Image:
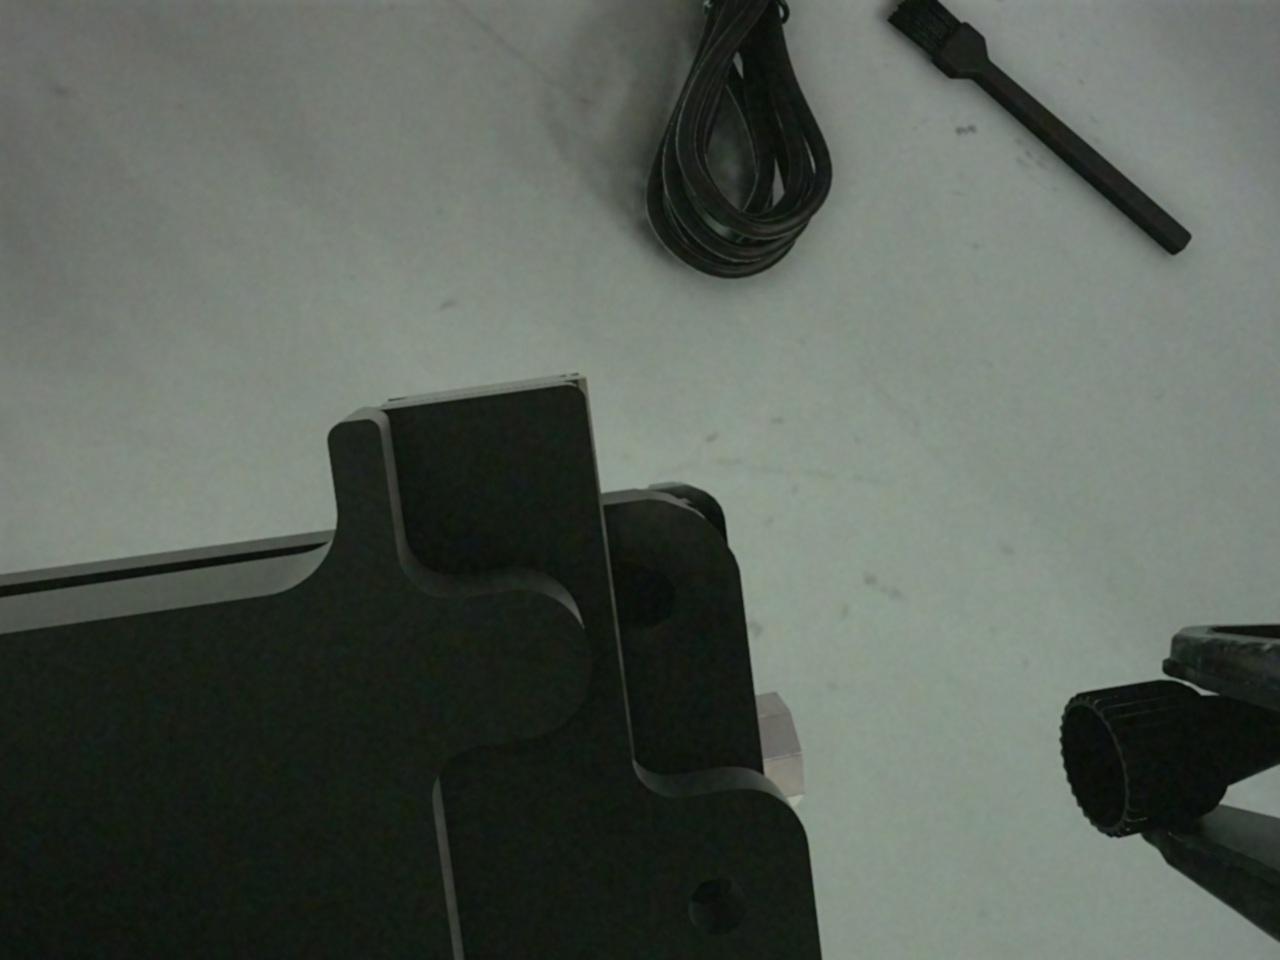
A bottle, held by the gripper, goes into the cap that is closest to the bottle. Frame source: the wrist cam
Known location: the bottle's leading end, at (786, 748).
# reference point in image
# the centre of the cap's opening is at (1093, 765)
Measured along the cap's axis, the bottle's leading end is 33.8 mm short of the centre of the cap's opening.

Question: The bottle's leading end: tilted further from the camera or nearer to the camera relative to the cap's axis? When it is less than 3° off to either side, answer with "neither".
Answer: neither
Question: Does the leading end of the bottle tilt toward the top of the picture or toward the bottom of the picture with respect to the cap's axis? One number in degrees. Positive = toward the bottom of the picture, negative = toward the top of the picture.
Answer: 0
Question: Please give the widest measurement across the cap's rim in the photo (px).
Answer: 126 px
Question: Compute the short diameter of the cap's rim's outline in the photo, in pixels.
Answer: 54 px
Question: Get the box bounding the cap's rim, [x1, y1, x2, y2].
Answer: [1062, 705, 1125, 827]
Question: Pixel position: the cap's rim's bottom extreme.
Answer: (1109, 828)
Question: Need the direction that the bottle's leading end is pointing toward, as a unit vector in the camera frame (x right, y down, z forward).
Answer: [0.97, -0.16, 0.19]
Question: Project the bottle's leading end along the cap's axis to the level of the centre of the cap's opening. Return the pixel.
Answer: (1080, 690)
